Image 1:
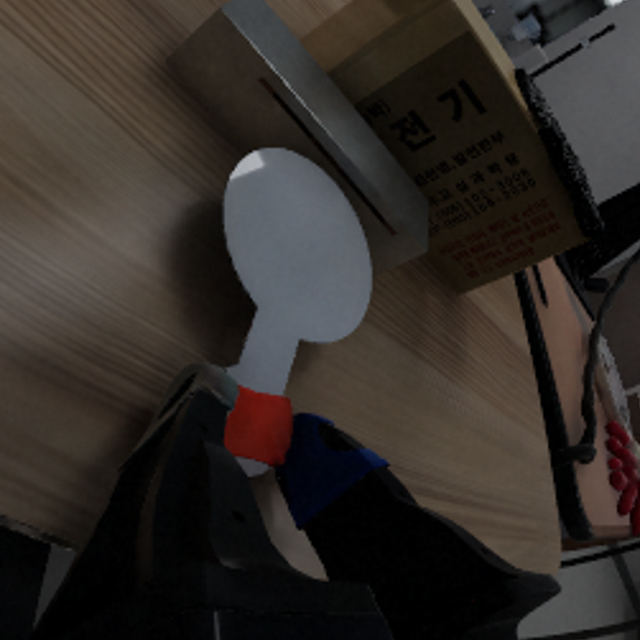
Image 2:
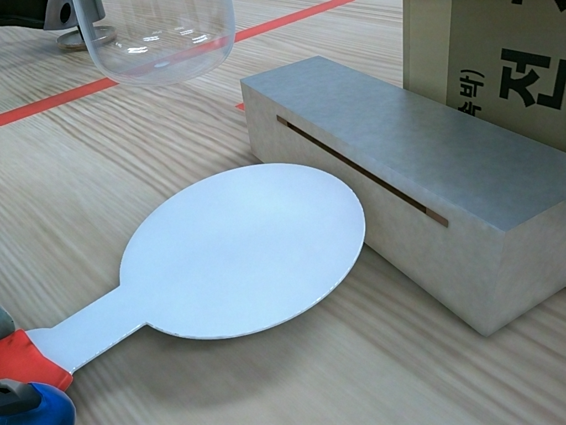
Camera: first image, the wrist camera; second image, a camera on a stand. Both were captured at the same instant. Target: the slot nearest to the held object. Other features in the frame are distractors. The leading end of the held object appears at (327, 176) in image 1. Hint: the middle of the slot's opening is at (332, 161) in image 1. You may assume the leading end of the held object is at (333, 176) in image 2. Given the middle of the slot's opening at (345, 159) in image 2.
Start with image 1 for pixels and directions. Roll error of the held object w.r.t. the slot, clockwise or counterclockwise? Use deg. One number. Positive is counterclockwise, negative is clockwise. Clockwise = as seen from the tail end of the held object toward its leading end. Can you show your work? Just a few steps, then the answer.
Across its leading end, its midline runs from (311, 159) to (343, 192)
Matched to the slot, that would run from (311, 159) to (343, 192)
So it's rolled about 0°
=> 0
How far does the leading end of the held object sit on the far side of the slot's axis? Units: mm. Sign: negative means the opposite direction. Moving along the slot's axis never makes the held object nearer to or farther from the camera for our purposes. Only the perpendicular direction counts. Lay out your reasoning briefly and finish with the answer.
Image 1: leading end at (327, 176), slot at (332, 161)
Image 2: leading end at (333, 176), slot at (345, 159)
Let g be the gap along the axis, d the offset away from image 1's camera, and s the offset to the right in image 1
s ≈ 0.4 mm
In image 1 it looks 6.2 mm out along the axis: 0.51 g + 0.86 d = 6.2
In image 2 it looks 5.3 mm out along the axis: 0.87 g + 0.01 d - 0.5 s = 5.3
Solving: g = 6.3 mm, d = 3.5 mm
=> 3.5
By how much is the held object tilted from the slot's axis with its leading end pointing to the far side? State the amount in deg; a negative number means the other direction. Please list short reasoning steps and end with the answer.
If it were straight, the held object would be seen about 33° from end-on
It's seen about 41° from end-on
Its tail end leans 41 - 33 = 8° to the far side, so its leading end points to the near side
=> -8
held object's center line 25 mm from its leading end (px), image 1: (313, 219)
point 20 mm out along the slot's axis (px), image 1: (322, 187)
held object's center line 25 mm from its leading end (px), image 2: (269, 216)
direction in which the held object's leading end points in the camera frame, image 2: [0.79, -0.50, 0.36]
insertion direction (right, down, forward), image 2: [0.86, -0.37, 0.36]
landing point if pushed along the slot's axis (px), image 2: (349, 169)
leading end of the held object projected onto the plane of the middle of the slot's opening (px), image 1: (330, 168)
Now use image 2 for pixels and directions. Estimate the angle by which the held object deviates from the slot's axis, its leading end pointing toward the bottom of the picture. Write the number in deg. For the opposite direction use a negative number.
-9
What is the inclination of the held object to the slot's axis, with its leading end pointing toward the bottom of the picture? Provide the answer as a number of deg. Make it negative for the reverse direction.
-9
